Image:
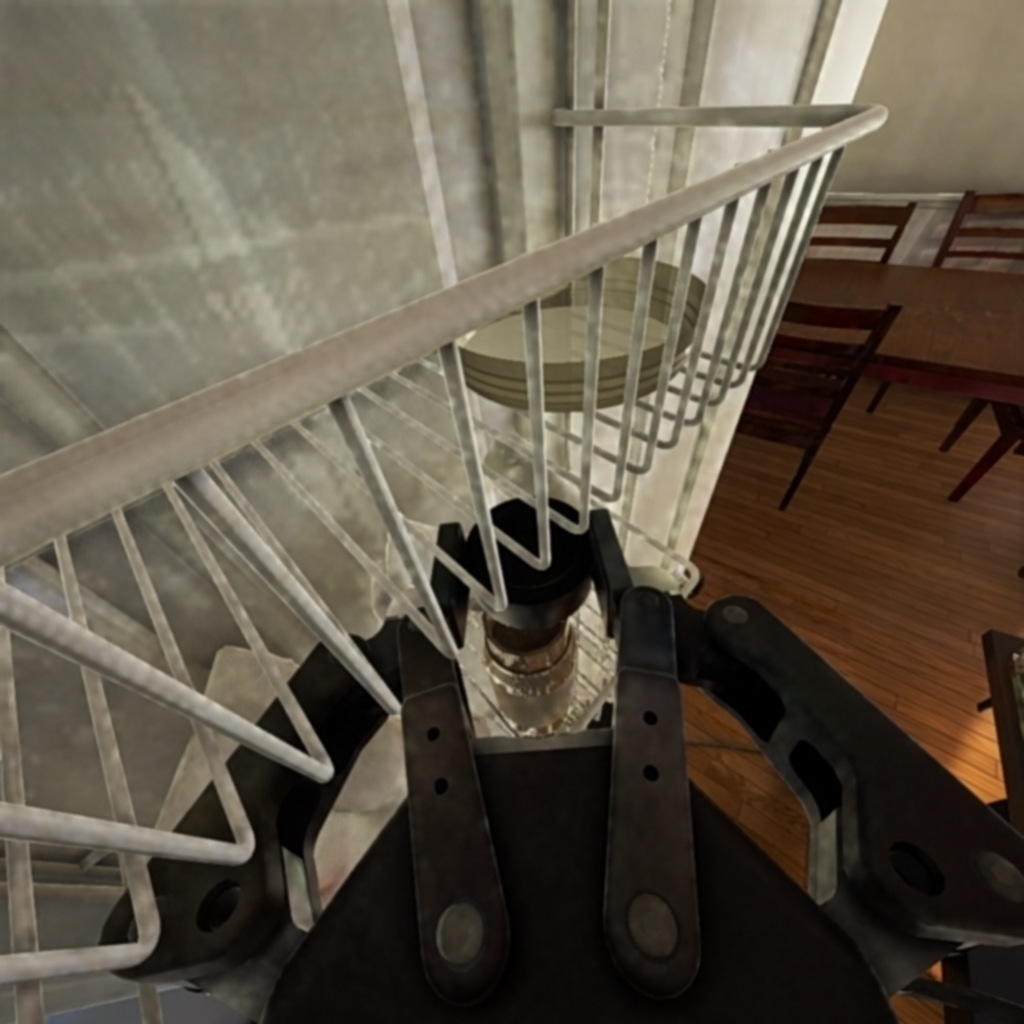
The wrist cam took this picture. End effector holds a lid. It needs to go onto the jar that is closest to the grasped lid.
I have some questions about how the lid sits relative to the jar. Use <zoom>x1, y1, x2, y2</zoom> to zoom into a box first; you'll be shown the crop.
<zoom>450, 480, 690, 720</zoom>
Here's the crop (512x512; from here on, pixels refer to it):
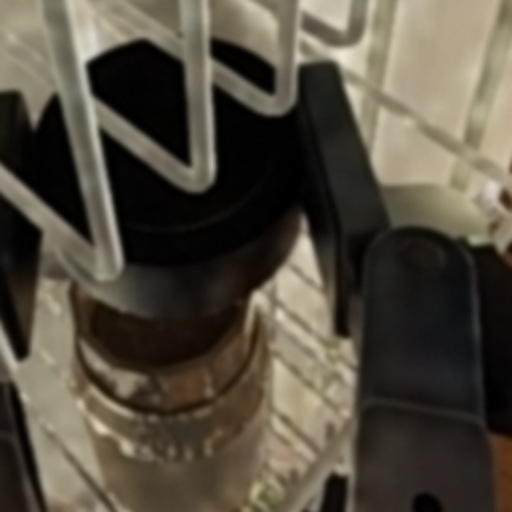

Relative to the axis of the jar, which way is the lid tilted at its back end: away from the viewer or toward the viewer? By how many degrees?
4° toward

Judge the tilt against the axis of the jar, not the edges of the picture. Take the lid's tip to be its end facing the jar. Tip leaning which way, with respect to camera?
Away from the camera.

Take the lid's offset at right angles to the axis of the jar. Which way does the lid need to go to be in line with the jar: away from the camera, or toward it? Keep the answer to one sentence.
It needs to go away from the camera.

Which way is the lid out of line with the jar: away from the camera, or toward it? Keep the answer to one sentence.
It is out of line toward the camera.

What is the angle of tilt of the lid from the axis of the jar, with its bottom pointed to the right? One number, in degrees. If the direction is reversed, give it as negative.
1

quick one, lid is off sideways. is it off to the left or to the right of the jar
to the right

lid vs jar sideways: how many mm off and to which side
5.3 mm, right

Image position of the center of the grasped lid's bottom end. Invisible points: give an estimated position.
(174, 198)

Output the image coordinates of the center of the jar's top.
(159, 287)

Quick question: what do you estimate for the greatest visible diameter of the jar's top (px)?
183

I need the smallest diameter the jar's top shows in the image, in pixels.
163

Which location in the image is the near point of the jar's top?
(171, 376)

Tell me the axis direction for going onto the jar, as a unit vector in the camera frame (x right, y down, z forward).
[0.11, 0.69, 0.71]

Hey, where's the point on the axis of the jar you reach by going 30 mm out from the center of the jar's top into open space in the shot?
(145, 204)

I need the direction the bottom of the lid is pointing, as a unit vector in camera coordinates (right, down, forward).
[0.11, 0.64, 0.76]

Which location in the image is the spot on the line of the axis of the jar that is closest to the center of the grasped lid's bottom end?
(141, 175)

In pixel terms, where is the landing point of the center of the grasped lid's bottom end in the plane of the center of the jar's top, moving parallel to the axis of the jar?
(188, 309)

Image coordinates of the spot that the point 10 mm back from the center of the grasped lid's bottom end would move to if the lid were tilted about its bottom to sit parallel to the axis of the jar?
(170, 162)
